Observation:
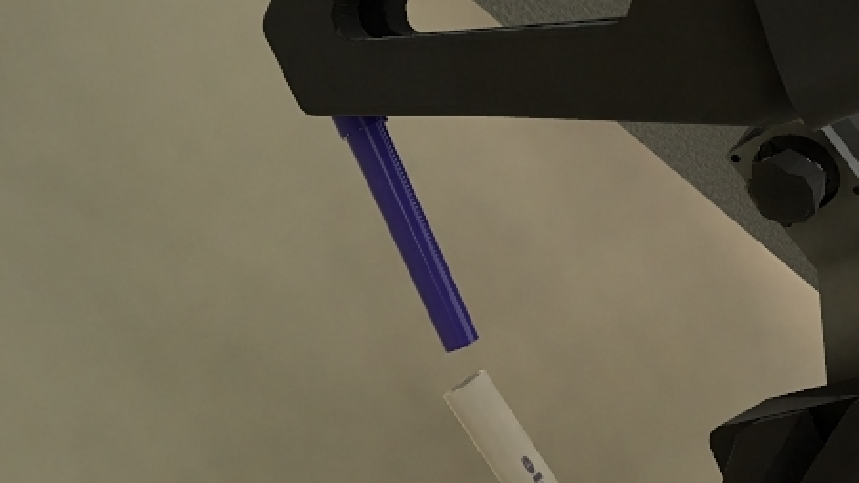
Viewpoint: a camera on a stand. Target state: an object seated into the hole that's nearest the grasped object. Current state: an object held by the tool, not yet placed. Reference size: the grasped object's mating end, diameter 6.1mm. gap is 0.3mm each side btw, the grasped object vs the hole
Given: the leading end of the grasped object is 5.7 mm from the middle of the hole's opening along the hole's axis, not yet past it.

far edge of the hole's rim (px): (462, 381)
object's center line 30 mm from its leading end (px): (383, 170)
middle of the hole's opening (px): (463, 383)

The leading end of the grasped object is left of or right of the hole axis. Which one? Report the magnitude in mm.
right, 3 mm

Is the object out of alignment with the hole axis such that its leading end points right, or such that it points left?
left

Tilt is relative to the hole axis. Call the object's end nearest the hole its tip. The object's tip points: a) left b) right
a
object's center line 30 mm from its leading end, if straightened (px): (358, 186)

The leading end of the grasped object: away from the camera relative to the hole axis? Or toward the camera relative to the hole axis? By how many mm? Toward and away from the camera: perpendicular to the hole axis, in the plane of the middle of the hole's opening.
Unclear from this view: somewhere between 6 mm toward and 9 mm away. A closer look or another angle would help.
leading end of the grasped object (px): (462, 344)

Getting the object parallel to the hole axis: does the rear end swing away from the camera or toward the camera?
away
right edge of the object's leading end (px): (479, 337)
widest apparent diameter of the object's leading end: 37 px
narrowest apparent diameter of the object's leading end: 6 px
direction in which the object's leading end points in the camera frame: [0.39, 0.89, 0.25]
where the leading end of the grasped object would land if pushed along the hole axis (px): (481, 373)
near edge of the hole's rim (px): (464, 385)
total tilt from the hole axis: 10.6°
